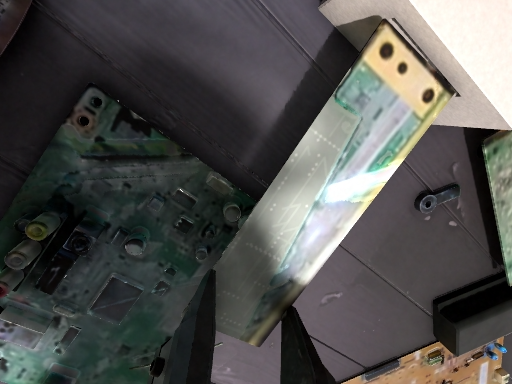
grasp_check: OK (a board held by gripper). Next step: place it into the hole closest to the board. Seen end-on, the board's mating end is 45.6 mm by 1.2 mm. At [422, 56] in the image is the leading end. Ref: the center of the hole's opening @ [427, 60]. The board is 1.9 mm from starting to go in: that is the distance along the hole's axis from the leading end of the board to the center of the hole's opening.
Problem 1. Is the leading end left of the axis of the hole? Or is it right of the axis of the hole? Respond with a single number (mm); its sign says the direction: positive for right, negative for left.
-2.5

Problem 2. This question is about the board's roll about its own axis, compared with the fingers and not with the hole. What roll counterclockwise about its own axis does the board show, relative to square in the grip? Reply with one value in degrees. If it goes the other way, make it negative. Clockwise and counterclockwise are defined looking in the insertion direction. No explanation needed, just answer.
1

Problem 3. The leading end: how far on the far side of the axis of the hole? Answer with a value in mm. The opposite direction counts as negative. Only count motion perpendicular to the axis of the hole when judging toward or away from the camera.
-4.1

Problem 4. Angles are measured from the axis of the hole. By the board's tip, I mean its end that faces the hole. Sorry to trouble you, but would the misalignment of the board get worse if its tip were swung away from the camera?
No

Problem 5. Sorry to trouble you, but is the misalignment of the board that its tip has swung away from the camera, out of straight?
No

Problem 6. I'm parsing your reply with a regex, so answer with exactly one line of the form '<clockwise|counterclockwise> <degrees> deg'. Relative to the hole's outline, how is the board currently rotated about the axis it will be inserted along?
counterclockwise 2 deg
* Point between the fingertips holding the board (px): [250, 290]
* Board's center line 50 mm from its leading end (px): [346, 161]
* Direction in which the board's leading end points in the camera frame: [0.55, -0.82, -0.17]
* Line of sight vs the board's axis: 64 degrees
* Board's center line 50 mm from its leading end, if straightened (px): [346, 160]
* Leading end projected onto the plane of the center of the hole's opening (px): [425, 52]
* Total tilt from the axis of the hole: 4 degrees
